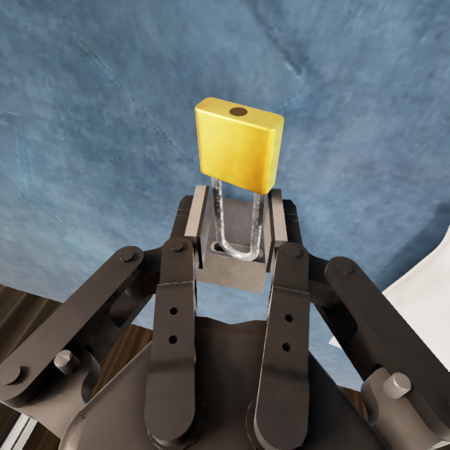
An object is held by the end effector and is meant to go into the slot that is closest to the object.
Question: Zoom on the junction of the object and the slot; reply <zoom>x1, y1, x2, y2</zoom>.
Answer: <zoom>140, 90, 320, 270</zoom>
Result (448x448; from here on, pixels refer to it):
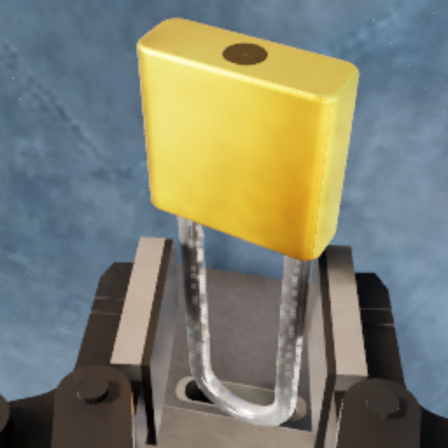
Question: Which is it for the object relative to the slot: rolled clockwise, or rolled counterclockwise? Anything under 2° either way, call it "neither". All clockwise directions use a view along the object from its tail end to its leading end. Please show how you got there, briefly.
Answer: Across its leading end, its midline runs from x=220, y=406 to x=262, y=425
Matched to the slot, that would run from x=218, y=411 to x=264, y=419
So it's rolled about 17° clockwise
So: clockwise
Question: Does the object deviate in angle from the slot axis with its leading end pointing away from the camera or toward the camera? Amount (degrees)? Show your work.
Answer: If it were straight, the object would be seen about 36° from end-on
It's seen about 35° from end-on
Its tail end leans 36 - 35 = 1° toward the camera, so its leading end points away from the camera
So: away, 1°
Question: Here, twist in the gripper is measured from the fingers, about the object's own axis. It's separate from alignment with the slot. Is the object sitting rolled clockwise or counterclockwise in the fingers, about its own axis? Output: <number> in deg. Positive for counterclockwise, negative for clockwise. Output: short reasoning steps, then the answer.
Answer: Across its leading end, its midline runs from x=220, y=406 to x=262, y=425
Square in the fingers, that would run from x=217, y=414 to x=265, y=416
So it's rolled about 26° clockwise
So: -26
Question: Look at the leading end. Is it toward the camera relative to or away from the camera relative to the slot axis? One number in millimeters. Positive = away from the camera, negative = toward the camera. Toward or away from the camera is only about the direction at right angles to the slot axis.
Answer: -7.7
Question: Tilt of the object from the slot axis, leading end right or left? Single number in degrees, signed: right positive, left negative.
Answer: +1
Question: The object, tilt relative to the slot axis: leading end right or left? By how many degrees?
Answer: right, 1°
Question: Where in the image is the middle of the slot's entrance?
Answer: x=240, y=397
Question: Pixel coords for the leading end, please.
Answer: x=241, y=415
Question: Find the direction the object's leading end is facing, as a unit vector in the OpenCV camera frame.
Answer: [0.01, 0.66, 0.75]
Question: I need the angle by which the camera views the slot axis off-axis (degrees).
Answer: 37°
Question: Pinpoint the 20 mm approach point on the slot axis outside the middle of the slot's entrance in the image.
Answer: x=243, y=348
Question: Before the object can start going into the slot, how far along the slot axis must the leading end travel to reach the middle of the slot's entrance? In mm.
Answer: 2.3 mm
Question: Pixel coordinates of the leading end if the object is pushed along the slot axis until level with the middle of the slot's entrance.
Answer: x=241, y=420
